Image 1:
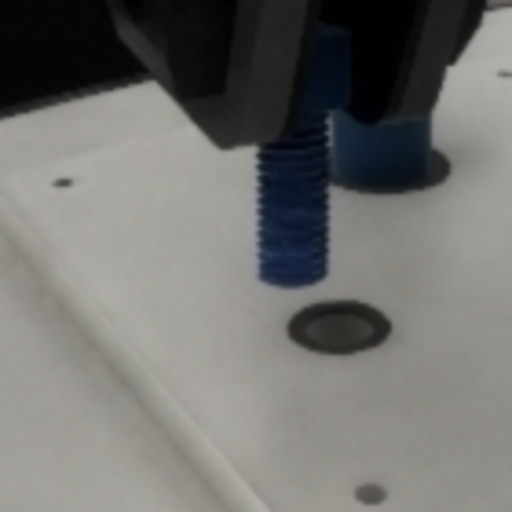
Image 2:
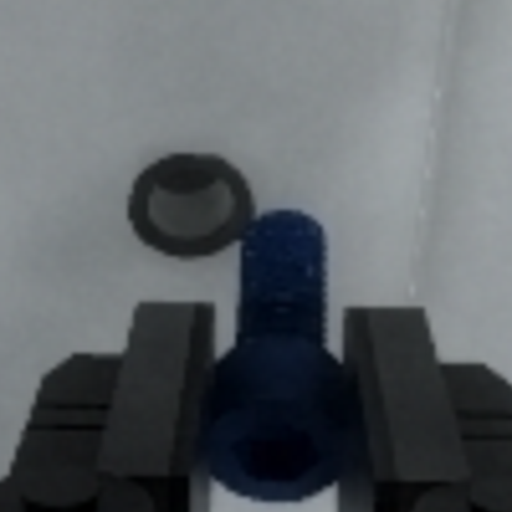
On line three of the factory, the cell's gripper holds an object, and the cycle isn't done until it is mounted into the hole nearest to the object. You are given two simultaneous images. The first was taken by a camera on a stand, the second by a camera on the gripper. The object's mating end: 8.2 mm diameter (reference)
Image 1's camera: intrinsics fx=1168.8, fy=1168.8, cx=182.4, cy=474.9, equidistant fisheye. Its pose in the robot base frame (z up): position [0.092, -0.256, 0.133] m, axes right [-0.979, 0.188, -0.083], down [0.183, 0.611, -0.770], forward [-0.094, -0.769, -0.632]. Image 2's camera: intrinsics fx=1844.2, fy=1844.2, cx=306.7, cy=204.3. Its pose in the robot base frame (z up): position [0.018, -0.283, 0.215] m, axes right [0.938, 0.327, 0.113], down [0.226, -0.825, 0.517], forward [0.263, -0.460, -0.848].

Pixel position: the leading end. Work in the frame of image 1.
(293, 276)
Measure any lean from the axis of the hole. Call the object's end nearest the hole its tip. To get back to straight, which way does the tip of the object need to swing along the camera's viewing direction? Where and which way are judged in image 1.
Away from the camera
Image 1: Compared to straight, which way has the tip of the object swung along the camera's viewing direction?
Toward the camera
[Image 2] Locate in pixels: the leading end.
(283, 238)
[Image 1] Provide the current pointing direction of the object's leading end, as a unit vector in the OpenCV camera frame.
[0.03, 0.87, 0.49]
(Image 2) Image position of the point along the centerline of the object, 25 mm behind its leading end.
(276, 423)
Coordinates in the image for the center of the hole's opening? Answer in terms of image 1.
(339, 326)
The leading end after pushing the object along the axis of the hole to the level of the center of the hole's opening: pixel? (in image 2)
(272, 179)
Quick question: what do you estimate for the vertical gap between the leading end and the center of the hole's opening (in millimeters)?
11.3 mm
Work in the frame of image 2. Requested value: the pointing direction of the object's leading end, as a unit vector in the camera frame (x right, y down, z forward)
[0.02, -0.62, 0.78]
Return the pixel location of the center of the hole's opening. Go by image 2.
(191, 206)
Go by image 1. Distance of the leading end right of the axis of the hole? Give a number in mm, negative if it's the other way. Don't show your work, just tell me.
-5.4
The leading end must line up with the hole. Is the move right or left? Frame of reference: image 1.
right
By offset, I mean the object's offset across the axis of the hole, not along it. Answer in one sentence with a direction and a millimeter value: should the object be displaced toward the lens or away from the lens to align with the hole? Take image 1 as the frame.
It should be displaced 7.0 mm away from the lens.
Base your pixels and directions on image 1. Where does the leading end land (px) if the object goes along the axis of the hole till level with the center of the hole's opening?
(295, 358)
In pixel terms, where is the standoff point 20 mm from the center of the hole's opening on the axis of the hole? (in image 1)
(337, 181)
